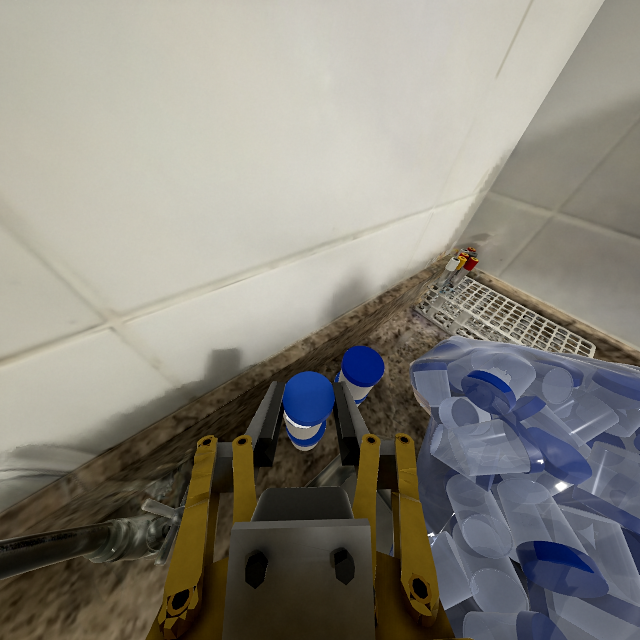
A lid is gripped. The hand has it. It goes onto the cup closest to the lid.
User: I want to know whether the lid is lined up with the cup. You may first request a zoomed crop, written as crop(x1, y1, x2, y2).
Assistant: crop(260, 350, 360, 450)
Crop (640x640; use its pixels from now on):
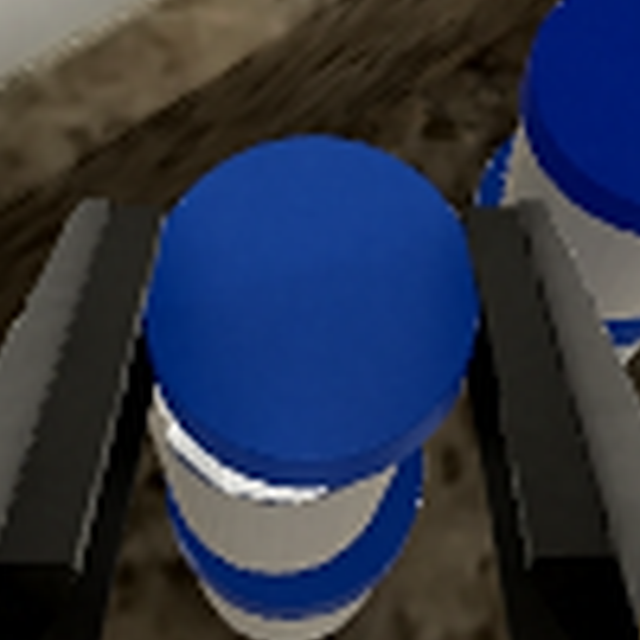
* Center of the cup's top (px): (285,342)
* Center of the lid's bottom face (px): (311,315)
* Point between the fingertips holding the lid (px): (314,265)
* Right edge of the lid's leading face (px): (473,323)
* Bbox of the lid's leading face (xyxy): [148, 168, 472, 489]
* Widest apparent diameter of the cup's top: 278 px
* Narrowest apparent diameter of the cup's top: 267 px
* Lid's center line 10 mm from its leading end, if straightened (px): (314,288)
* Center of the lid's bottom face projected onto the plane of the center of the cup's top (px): (309,339)
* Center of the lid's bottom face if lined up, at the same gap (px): (287,318)
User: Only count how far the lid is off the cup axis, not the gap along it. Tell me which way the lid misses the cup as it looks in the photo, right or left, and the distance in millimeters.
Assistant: Right, 3.4 millimeters
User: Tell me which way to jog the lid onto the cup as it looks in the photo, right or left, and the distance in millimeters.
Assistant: Left, 3.4 millimeters
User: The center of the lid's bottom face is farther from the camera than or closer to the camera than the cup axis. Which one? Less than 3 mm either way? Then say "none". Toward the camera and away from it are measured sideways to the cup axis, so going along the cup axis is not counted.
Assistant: none
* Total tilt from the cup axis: 4 degrees
